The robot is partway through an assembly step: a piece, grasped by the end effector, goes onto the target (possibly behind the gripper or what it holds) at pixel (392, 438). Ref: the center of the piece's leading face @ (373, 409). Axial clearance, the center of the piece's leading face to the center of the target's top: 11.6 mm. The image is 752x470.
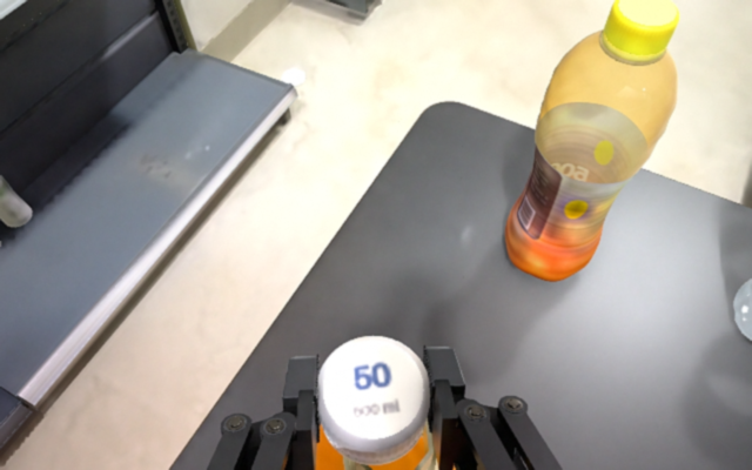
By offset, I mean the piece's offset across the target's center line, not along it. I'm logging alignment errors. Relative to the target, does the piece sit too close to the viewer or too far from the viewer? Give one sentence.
It sits too far from the viewer.
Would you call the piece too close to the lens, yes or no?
No
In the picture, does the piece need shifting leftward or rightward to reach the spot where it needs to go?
It needs shifting rightward.
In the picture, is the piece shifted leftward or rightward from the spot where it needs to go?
It's shifted leftward.
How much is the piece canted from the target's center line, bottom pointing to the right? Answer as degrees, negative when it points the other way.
-1
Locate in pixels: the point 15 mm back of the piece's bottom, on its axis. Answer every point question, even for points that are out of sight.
(373, 393)
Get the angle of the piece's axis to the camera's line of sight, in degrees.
16
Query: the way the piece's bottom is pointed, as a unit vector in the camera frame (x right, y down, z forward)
[0.00, 0.54, 0.84]
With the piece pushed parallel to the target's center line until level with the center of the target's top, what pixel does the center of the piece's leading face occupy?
(374, 420)
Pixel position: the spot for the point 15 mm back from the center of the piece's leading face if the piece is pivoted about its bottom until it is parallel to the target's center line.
(372, 393)
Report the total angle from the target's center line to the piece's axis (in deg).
1
